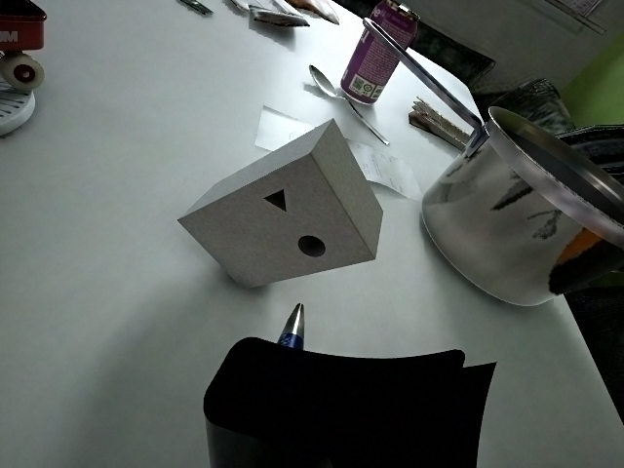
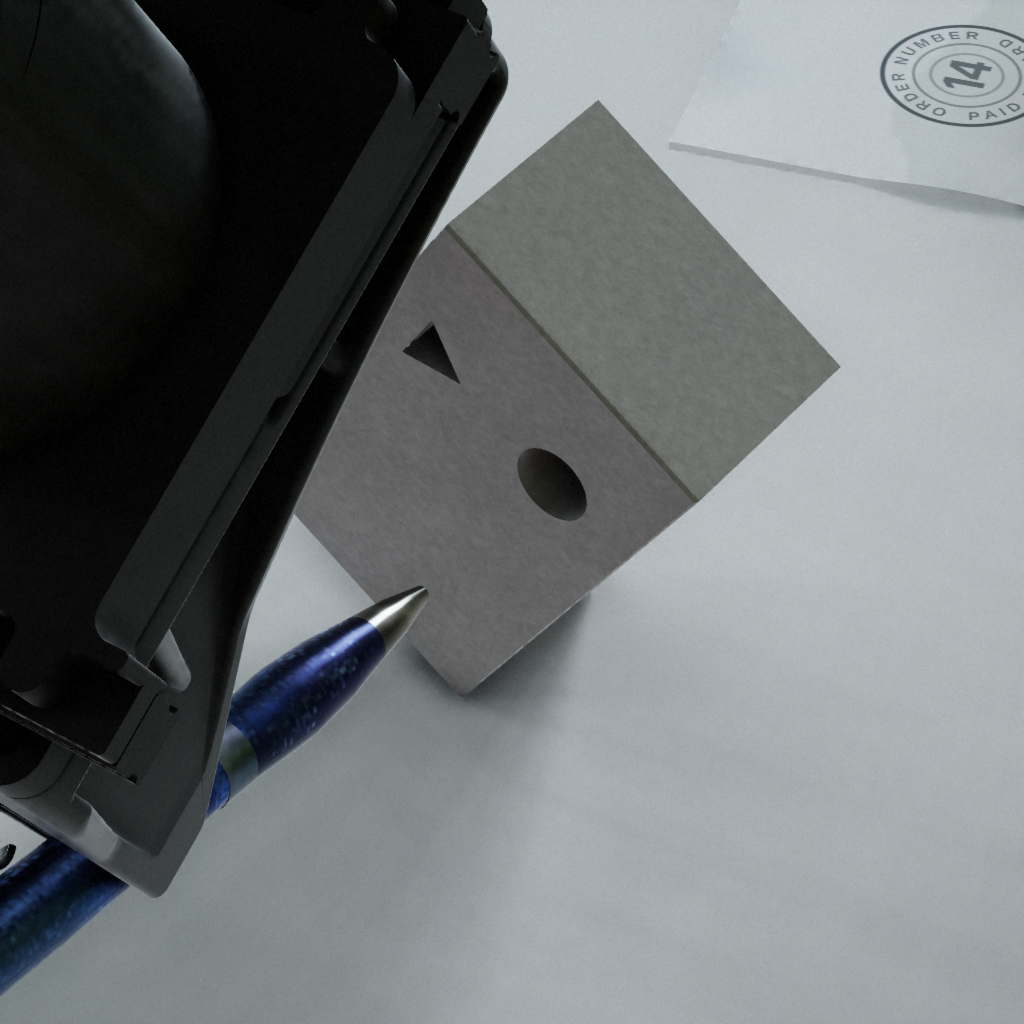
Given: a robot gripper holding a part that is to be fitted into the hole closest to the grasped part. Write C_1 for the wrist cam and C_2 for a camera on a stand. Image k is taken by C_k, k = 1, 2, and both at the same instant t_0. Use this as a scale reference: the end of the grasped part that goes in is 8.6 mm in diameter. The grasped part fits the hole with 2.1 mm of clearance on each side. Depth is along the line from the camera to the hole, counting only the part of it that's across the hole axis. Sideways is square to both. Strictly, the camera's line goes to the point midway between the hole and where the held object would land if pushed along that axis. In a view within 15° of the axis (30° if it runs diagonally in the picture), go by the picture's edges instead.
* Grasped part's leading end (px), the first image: (300, 305)
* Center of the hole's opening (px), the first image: (311, 246)
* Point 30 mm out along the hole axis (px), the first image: (288, 300)
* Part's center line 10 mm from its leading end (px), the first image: (294, 329)
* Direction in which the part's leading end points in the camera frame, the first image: [0.15, -0.54, 0.82]
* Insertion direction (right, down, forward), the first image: [0.28, -0.63, 0.73]
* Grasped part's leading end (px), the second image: (422, 593)
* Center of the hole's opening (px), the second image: (551, 484)
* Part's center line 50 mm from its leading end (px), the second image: (203, 770)
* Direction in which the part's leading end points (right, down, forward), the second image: [0.56, -0.45, 0.70]
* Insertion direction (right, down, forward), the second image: [0.61, -0.56, 0.56]
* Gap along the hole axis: 34.3 mm
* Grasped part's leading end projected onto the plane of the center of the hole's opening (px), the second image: (569, 459)
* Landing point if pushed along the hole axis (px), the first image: (324, 240)

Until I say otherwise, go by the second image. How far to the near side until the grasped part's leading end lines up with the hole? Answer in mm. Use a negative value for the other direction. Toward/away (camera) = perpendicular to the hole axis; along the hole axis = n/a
-7.7

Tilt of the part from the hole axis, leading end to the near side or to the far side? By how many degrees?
Far side, 10°

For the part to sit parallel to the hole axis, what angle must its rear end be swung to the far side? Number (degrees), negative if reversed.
10

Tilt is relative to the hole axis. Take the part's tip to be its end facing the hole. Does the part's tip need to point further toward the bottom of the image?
No

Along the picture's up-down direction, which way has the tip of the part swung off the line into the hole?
Downward

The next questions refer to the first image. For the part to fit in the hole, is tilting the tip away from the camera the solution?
No

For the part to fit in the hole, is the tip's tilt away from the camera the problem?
Yes
